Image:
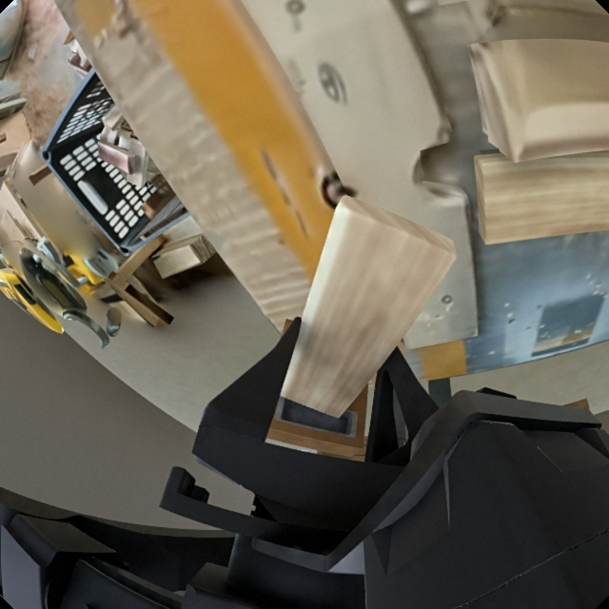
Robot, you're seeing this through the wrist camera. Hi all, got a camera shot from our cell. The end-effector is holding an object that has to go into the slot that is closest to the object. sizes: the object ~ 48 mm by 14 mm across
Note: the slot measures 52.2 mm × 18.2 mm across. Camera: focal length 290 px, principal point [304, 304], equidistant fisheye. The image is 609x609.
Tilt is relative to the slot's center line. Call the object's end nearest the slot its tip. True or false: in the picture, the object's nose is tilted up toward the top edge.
False

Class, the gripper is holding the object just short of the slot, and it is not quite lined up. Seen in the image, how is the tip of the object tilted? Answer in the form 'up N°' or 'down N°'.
down 2°

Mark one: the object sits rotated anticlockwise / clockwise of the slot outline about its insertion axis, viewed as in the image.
clockwise

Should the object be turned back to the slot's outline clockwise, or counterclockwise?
counterclockwise

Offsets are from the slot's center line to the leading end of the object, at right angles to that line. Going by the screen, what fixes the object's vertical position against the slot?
Bring it lower

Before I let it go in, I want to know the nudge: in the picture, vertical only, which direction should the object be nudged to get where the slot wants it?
Down

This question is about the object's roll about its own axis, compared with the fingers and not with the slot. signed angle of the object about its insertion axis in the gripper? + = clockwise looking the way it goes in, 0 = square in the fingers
+9°

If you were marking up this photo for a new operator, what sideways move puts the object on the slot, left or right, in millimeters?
Right, 5 mm

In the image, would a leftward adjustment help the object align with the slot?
No
